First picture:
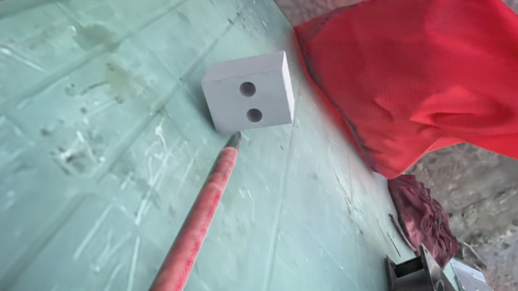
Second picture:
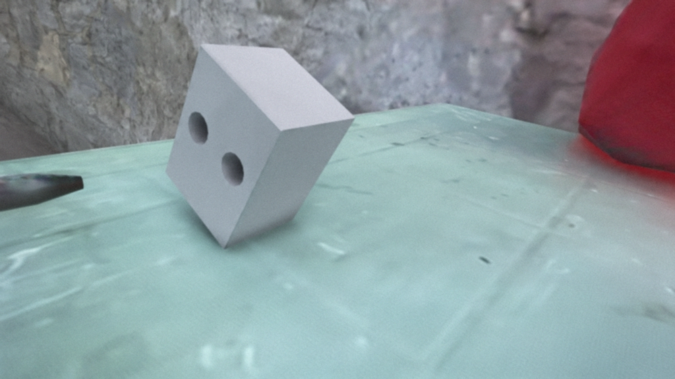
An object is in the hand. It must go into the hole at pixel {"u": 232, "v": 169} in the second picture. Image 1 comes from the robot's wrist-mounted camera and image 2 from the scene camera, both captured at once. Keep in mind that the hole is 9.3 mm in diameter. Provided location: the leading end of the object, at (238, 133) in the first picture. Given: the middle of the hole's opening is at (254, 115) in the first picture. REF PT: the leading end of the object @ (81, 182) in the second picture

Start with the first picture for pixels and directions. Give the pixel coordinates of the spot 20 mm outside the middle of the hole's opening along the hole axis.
(250, 133)
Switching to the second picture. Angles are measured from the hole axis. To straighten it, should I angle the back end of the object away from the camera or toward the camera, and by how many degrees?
Toward the camera, 5 degrees
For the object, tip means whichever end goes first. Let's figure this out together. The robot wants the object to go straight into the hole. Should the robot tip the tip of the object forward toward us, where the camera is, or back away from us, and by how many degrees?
Back away from us, 5 degrees.
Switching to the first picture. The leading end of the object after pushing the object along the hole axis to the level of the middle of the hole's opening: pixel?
(246, 103)
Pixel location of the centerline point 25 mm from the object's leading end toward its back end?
(226, 157)
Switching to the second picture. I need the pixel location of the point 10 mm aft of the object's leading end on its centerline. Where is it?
(20, 190)
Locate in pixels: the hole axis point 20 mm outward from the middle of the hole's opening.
(159, 187)
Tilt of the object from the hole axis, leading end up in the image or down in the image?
down
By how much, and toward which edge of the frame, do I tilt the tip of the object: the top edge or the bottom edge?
5° toward the top edge
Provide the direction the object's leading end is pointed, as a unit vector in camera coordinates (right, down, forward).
[0.69, -0.17, 0.71]
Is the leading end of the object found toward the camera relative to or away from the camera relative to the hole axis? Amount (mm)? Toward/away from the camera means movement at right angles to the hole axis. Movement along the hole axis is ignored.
away, 7.2 mm
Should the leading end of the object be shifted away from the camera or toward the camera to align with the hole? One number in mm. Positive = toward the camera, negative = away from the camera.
+7.2
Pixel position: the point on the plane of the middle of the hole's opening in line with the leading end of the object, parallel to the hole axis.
(212, 155)
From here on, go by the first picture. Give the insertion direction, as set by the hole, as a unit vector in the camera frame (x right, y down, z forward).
[0.10, -0.55, 0.83]
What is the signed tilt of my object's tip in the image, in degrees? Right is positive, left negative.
4°
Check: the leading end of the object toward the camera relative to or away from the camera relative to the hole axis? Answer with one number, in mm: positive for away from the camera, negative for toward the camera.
-6.2
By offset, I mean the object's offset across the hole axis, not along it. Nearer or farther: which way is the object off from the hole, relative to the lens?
Nearer
